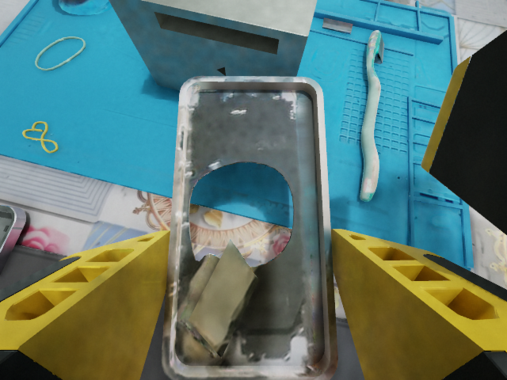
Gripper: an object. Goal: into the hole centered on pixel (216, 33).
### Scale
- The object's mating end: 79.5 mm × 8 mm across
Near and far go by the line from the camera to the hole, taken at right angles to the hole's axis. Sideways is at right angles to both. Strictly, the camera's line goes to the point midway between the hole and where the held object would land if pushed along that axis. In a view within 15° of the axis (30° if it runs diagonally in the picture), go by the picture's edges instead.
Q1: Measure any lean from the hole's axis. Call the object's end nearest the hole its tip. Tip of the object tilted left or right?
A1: Left

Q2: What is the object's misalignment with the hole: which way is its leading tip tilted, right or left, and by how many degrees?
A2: Left, 16 degrees

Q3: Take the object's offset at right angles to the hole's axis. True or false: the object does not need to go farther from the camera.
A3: False

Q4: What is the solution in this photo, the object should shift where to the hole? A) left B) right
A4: A

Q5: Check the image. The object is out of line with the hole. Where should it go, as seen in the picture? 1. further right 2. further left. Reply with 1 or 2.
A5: 2
